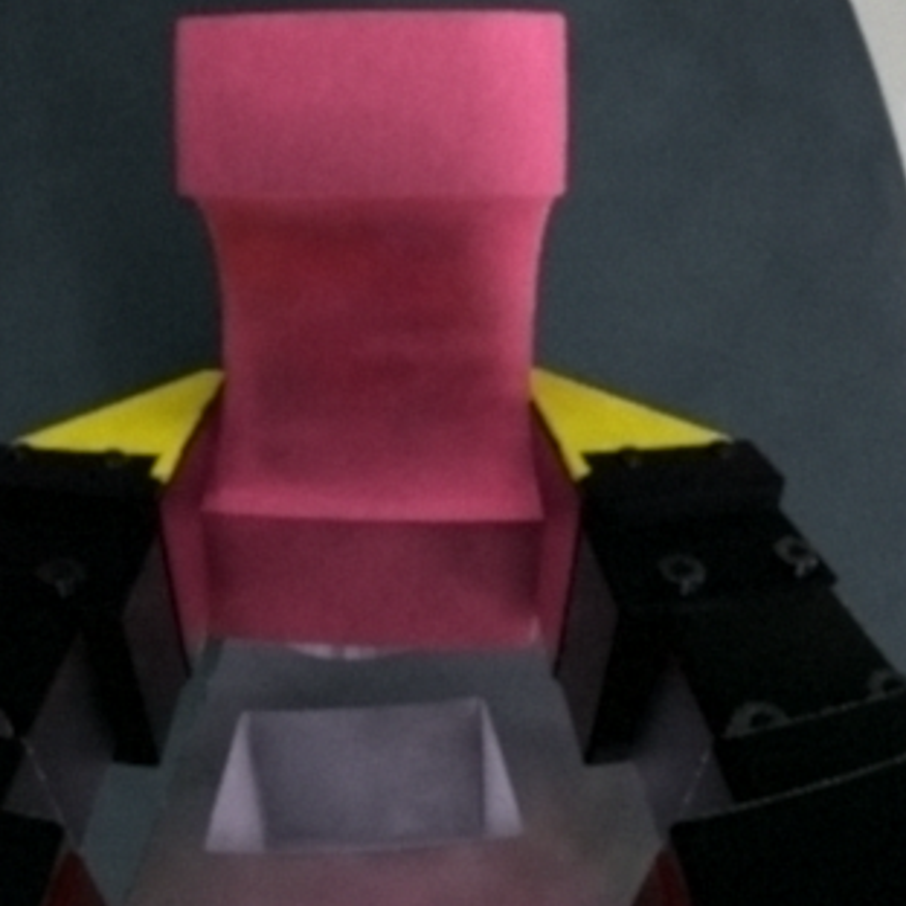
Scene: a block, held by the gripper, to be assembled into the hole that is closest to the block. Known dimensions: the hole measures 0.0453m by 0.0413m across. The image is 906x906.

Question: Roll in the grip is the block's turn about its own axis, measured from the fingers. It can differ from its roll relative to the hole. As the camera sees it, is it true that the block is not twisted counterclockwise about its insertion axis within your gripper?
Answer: Yes
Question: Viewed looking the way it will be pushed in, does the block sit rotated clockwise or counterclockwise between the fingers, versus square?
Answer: clockwise
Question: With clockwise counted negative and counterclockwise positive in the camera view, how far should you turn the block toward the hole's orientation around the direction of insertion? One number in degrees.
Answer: +4°
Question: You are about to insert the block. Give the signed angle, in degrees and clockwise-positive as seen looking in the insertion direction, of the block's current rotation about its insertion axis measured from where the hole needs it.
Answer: +4°
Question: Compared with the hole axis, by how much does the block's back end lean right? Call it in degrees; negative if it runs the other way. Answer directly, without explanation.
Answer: 4
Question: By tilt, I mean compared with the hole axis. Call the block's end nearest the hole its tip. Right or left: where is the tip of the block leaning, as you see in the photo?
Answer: left
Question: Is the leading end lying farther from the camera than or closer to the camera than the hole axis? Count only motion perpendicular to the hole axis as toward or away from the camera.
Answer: Farther
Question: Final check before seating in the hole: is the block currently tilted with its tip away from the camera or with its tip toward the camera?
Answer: It is tilted with its tip 11° away from the camera.
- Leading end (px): (376, 571)
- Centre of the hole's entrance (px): (362, 770)
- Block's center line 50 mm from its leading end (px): (376, 241)
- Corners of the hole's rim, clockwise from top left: (242, 712), (482, 697), (524, 834), (203, 850)
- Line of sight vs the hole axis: 53°
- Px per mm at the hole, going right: 6.2
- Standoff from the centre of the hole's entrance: 0.036 m
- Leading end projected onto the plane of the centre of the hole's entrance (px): (391, 759)
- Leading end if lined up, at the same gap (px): (343, 580)
